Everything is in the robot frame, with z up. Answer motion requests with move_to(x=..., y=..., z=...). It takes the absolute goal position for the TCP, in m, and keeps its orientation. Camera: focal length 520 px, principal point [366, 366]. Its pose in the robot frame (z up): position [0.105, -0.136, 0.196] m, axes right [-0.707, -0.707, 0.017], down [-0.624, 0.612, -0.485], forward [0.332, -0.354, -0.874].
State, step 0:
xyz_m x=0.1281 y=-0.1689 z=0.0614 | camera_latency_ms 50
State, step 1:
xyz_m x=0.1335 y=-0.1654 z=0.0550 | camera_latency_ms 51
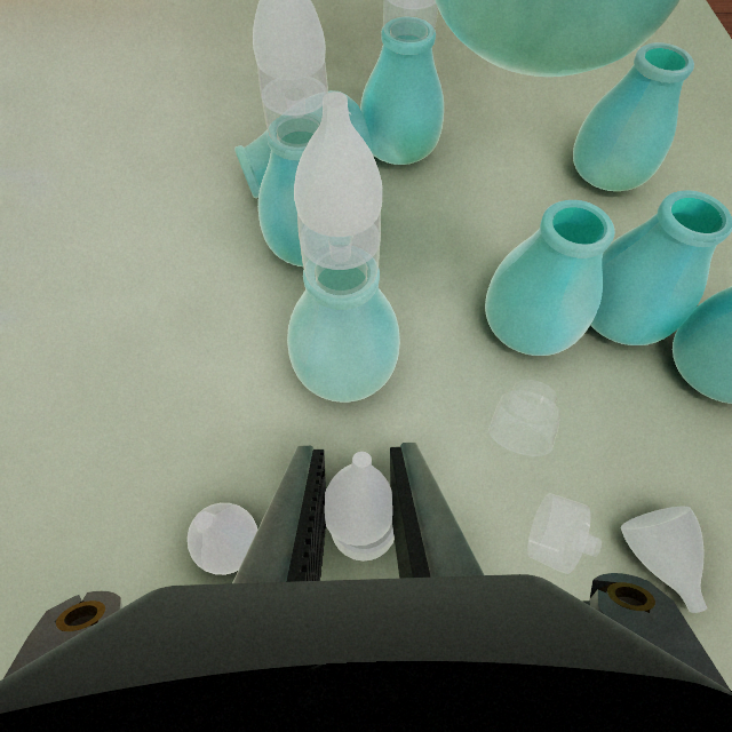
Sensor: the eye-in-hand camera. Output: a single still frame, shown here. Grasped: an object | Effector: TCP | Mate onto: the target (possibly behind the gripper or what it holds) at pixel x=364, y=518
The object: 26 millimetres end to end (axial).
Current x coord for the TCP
0.1335
